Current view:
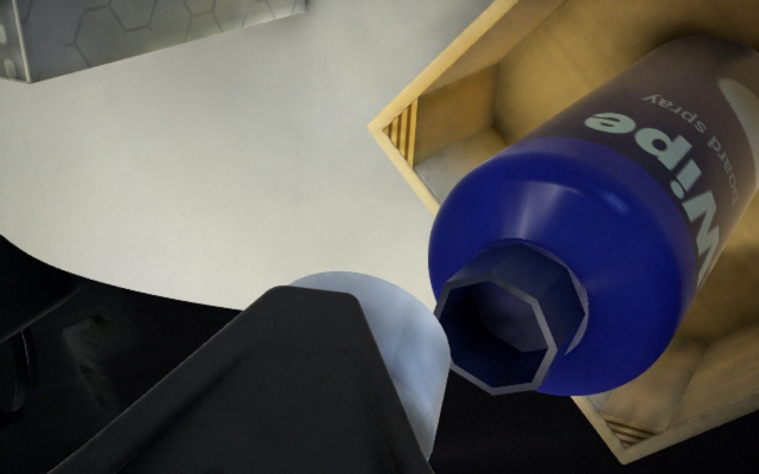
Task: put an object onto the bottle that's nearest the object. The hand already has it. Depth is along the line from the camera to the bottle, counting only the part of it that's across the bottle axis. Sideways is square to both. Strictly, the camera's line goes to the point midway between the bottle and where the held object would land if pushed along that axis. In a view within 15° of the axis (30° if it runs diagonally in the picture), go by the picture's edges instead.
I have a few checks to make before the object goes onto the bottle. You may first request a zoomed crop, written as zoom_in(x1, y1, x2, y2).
zoom_in(170, 64, 580, 474)
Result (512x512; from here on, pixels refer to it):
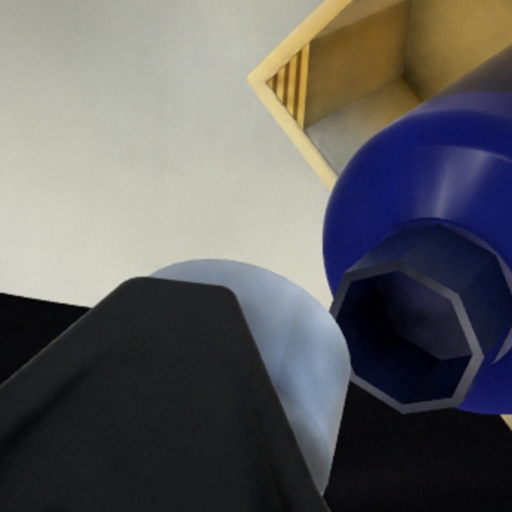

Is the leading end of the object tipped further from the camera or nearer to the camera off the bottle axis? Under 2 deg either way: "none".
Further

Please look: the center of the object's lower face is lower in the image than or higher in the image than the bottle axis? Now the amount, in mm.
Higher, 13.5 mm

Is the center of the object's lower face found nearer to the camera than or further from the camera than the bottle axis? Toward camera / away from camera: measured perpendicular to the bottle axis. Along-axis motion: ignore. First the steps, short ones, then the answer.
Leading end at (232, 350), bottle at (400, 339)
Gap along the axis ≈ 24.1 mm
Pushed straight on, it lands at (327, 272)
Its miss has a component of 9.0 px further from the camera
Scale that way ≈ 5.71 px/mm
Offset = 9.0 / 5.71 = 1.6 mm
Answer: Further

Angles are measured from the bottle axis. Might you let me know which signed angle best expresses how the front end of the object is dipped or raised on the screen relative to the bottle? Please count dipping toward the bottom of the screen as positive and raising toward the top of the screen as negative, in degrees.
-22°

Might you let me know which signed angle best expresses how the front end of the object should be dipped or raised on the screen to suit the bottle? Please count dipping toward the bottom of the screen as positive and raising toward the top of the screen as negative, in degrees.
+22°
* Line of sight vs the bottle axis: 38 deg
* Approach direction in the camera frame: [0.53, -0.35, 0.77]
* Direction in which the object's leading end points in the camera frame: [0.21, -0.57, 0.80]
